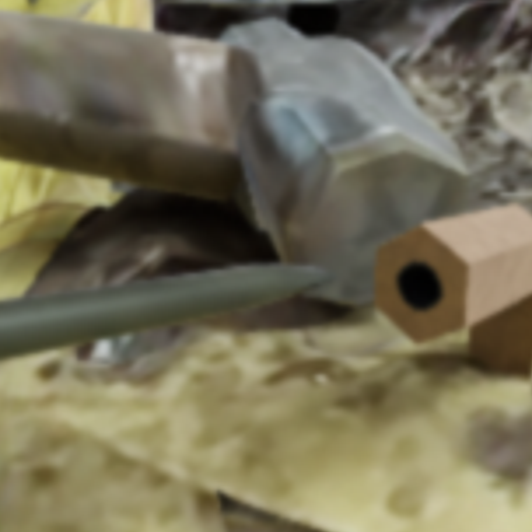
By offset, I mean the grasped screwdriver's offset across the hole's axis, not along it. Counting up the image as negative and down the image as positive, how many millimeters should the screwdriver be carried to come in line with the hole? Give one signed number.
+5.3 mm

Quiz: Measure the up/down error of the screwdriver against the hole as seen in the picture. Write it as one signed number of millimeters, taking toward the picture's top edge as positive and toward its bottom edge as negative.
+5.3 mm

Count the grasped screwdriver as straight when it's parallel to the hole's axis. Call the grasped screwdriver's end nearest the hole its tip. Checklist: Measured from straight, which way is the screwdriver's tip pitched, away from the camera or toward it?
The tip is pitched 8° away from the camera.

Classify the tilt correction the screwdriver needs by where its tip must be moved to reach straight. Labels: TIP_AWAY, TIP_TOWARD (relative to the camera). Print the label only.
TIP_TOWARD

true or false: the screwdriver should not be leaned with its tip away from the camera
true

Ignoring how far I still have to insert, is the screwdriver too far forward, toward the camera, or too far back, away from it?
It's too far back.

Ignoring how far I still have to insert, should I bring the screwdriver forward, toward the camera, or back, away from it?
I should bring it forward.

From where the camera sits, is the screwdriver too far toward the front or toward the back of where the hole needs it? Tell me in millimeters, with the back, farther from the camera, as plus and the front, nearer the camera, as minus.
+10.0 mm

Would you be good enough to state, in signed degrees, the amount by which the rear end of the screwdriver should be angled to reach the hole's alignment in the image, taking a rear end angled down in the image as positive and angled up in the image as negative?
+2°

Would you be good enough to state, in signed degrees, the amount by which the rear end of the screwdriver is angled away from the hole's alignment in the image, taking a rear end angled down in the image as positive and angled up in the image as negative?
-2°
